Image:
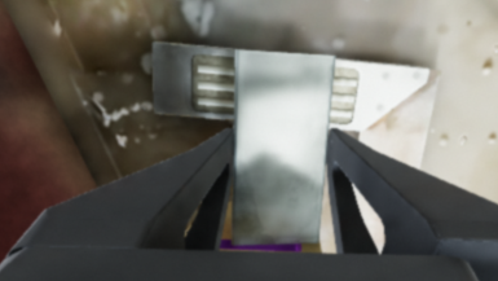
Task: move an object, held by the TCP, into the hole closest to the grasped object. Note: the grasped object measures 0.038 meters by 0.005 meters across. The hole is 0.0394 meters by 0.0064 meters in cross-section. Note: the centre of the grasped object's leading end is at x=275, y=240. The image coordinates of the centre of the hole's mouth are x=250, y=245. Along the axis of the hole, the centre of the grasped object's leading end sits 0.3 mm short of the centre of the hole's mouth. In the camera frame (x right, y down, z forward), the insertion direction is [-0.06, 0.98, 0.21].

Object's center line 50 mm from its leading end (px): x=281, y=129
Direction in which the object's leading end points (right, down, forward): [-0.06, 0.97, 0.22]
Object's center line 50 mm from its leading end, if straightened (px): x=281, y=129
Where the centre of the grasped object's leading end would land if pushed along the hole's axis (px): x=275, y=241
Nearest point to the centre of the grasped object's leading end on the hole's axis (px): x=250, y=244
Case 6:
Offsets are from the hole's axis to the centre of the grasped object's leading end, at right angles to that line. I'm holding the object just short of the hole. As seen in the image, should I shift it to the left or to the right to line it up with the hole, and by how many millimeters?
To the left, 11 mm
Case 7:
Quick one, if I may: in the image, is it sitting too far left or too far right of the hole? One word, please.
right
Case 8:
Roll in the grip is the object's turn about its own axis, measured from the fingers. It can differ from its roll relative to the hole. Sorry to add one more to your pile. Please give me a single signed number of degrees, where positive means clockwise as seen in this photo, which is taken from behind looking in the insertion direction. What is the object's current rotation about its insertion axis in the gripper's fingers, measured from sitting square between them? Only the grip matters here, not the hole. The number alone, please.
-4.7
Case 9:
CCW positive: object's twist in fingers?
+4.7°
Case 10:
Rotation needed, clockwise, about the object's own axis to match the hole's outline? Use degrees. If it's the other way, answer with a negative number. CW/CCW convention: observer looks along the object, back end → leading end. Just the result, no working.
6.4
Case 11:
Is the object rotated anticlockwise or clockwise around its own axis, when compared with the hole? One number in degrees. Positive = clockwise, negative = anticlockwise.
-6.4
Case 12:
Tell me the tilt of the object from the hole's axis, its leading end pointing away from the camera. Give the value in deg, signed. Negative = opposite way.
0.8
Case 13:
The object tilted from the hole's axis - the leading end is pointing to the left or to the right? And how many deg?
Left, 0.3°
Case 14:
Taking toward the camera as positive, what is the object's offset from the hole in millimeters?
-3 mm
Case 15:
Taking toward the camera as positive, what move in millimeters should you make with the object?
3 mm
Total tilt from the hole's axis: 0.9°
